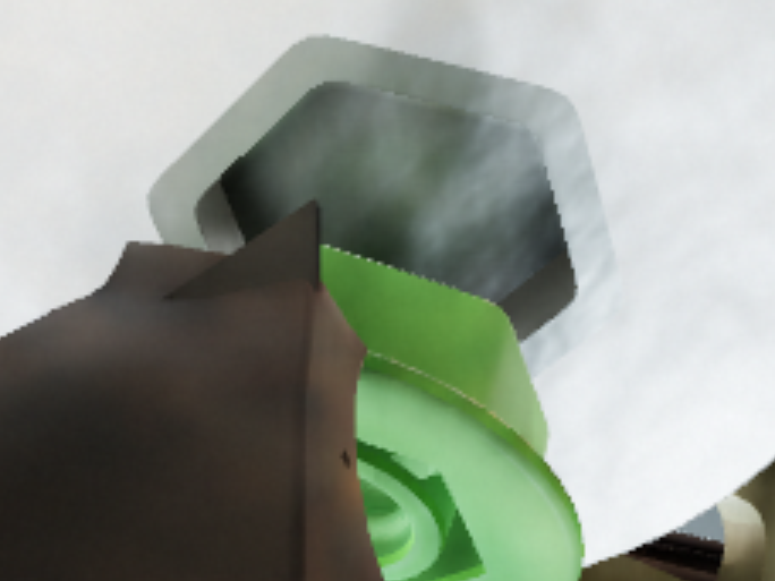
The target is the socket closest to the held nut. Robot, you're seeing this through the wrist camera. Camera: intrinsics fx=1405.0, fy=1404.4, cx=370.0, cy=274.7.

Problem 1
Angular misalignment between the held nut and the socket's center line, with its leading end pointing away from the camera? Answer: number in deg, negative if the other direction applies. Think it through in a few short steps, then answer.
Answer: Leading end at (368, 371)
10 mm back along its center line: (328, 487)
If it were straight, that would be at (355, 467)
The difference has a component of 28.3 px away from the camera
At about 11.15 px/mm, that's 28.3 / 11.15 = 2.5 mm
Its rear end leans asin(2.5 / 10) = 14° that way, so its leading end points toward the camera
=> -14
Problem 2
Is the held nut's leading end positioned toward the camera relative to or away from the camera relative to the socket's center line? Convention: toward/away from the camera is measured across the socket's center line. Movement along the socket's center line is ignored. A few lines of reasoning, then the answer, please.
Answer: Leading end at (368, 371), socket at (387, 252)
Gap along the axis ≈ 5.9 mm
Pushed straight in, it lands at (374, 322)
Its miss has a component of 71.4 px away from the camera
Scale that way ≈ 11.11 px/mm
Offset = 71.4 / 11.11 = 6.4 mm
=> Away
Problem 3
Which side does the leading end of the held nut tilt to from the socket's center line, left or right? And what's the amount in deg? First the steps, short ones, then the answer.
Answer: Leading end at (368, 371)
10 mm back along its center line: (328, 487)
If it were straight, that would be at (355, 467)
The difference has a component of 24.3 px left
At about 15.16 px/mm, that's 24.3 / 15.16 = 1.6 mm
Its rear end leans asin(1.6 / 10) = 9° that way, so its leading end points right
=> Right, 9 degrees
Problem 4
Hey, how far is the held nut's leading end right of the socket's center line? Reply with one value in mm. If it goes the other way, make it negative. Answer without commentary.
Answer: -0.3
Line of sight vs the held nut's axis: 54 degrees
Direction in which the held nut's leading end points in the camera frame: [0.26, -0.73, 0.63]
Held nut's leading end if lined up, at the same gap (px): (381, 299)
